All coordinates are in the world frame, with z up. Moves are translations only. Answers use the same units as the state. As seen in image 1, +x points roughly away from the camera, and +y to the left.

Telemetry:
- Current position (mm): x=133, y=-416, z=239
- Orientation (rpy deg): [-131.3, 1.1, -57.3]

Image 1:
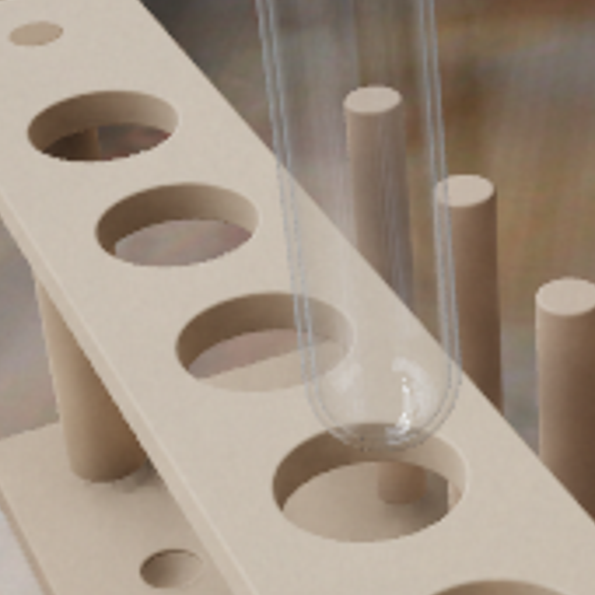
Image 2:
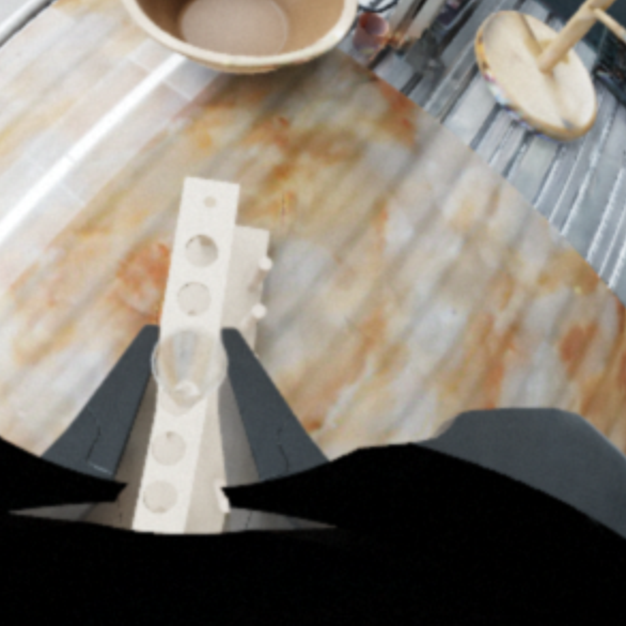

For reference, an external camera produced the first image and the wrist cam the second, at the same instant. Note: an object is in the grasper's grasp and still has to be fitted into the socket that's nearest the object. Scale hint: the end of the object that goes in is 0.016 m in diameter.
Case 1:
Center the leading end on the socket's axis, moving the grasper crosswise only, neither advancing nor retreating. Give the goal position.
x=128, y=-414, z=239
